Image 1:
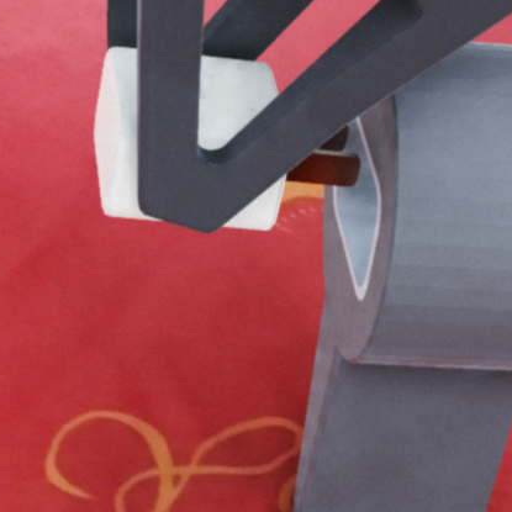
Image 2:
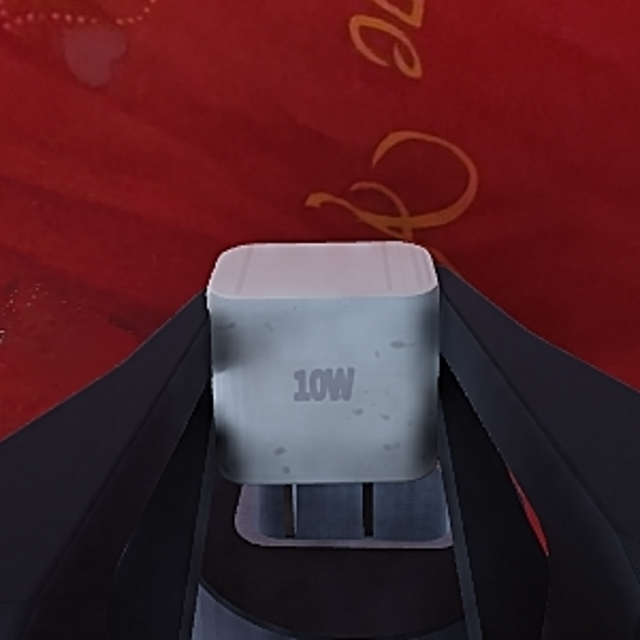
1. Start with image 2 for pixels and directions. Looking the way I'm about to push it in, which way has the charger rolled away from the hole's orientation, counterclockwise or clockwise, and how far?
Counterclockwise, 2°.

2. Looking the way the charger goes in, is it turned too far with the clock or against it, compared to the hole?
Against it

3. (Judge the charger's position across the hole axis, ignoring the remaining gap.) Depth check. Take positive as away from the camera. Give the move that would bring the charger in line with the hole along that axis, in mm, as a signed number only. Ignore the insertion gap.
+12.0

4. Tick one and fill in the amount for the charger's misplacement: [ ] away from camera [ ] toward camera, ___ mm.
Toward camera, 12.0 mm

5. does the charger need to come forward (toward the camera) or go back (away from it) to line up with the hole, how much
back, 12.0 mm

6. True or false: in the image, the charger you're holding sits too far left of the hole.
True

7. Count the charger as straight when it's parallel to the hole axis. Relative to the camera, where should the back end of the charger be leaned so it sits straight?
Away from the camera
